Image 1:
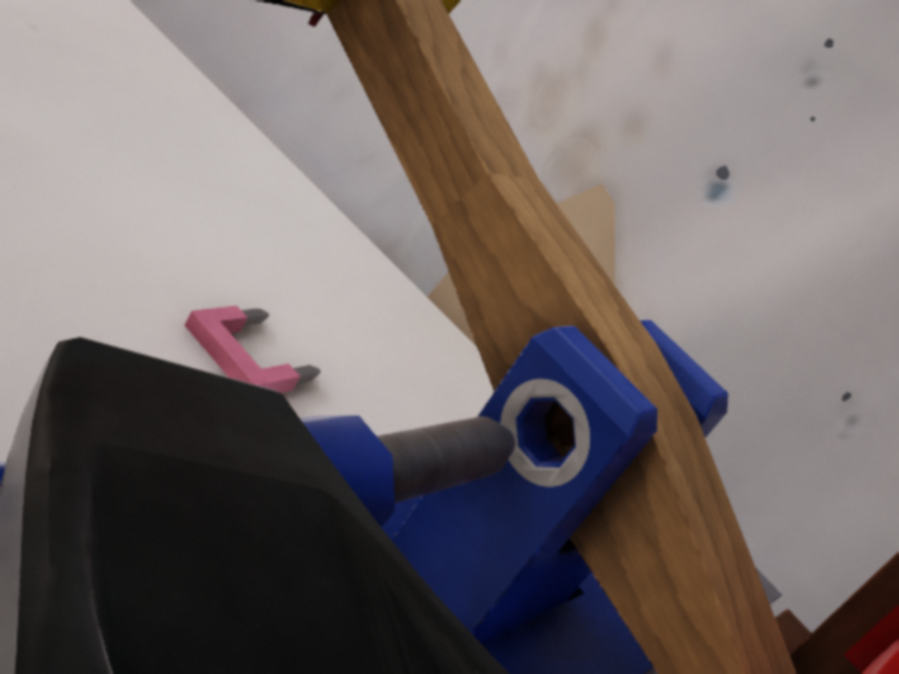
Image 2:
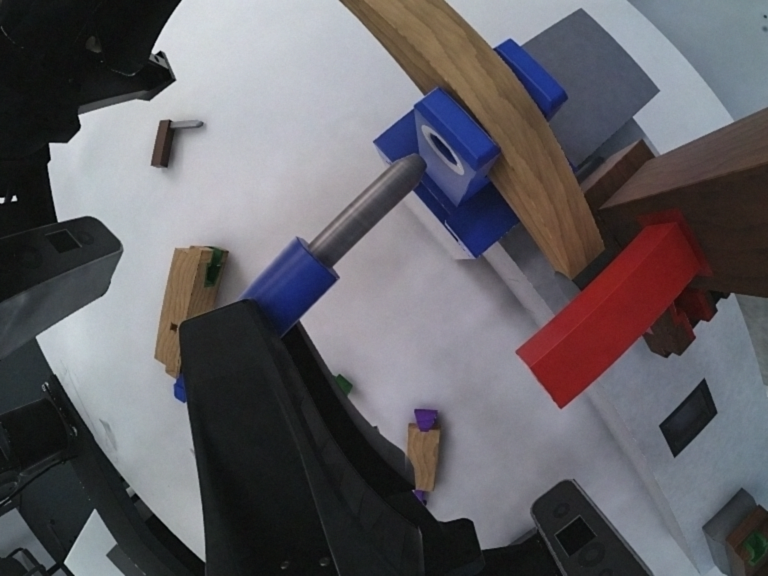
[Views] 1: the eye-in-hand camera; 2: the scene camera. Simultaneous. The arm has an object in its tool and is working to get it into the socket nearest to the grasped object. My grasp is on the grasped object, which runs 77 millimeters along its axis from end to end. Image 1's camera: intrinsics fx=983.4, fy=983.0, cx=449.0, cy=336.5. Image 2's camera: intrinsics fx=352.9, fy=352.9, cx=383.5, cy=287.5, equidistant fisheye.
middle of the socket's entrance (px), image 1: (544, 432)
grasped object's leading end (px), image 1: (501, 441)
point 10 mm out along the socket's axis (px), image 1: (500, 442)
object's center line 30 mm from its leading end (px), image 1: (367, 474)
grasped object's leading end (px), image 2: (421, 159)
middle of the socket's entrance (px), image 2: (442, 149)
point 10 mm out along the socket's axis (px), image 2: (410, 176)
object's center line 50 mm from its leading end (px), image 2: (274, 302)
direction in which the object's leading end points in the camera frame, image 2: [0.72, -0.69, -0.05]
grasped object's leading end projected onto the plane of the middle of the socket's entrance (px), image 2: (436, 147)
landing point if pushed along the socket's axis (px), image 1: (522, 436)
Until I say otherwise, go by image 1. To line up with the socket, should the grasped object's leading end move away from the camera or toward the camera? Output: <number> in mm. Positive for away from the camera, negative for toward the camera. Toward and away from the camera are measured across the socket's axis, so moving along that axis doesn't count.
-3.8
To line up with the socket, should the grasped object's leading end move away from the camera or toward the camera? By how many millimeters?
toward, 3.8 mm
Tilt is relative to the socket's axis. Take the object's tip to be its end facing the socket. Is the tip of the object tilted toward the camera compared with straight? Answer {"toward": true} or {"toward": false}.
{"toward": false}
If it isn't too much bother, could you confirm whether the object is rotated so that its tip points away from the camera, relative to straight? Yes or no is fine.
Yes
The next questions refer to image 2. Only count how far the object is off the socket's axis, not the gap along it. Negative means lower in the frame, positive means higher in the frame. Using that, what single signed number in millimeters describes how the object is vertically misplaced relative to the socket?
+1.4 mm
